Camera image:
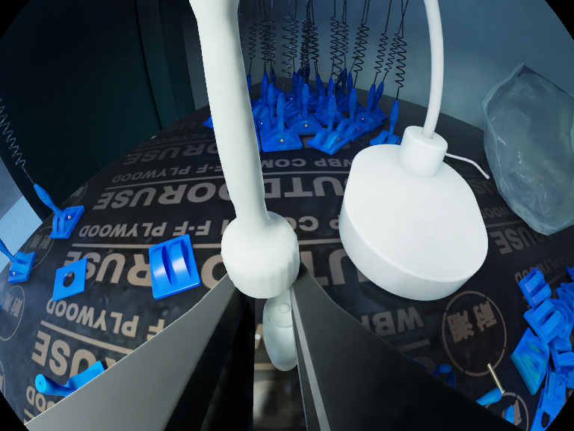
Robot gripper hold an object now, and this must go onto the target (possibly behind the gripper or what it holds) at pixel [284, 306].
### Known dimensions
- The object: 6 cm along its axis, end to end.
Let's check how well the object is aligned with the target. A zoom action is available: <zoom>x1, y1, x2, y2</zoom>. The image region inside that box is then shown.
<zoom>160, 150, 360, 350</zoom>
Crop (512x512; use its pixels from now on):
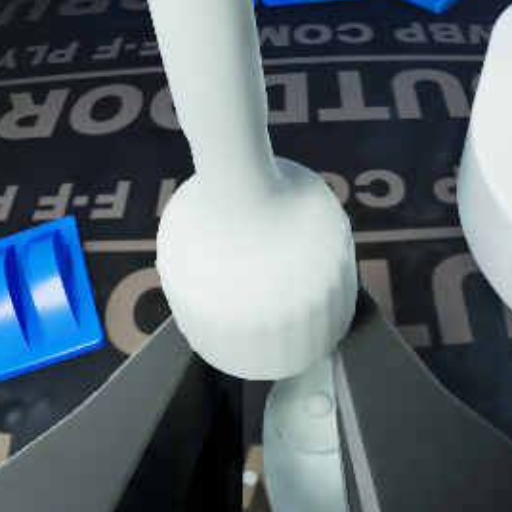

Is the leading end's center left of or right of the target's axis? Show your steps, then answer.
Leading end at (265, 295), target at (318, 400)
Gap along the axis ≈ 26.2 mm
Pushed straight on, it lands at (282, 394)
Its miss has a component of 35.3 px left
Scale that way ≈ 7.37 px/mm
Offset = 35.3 / 7.37 = 4.8 mm
=> left

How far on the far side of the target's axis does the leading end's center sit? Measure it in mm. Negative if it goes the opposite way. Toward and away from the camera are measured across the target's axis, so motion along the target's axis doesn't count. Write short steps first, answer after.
Leading end at (265, 295), target at (318, 400)
Gap along the axis ≈ 26.2 mm
Pushed straight on, it lands at (282, 394)
Its miss has a component of 9.7 px away from the camera
Scale that way ≈ 6.69 px/mm
Offset = 9.7 / 6.69 = 1.4 mm
=> +1.4

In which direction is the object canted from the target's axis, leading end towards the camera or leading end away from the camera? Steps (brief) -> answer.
If it were straight, the object would be seen about 32° from end-on
It's seen about 28° from end-on
Its upper end leans 32 - 28 = 4° towards the camera, so its leading end points away from the camera
=> away

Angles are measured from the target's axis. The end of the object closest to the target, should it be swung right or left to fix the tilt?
It should be swung left.

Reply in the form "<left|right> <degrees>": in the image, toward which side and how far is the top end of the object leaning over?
left 2

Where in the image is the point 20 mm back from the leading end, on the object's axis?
(235, 168)

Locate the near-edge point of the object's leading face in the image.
(272, 381)

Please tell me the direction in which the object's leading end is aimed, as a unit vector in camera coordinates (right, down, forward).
[0.02, 0.63, 0.78]
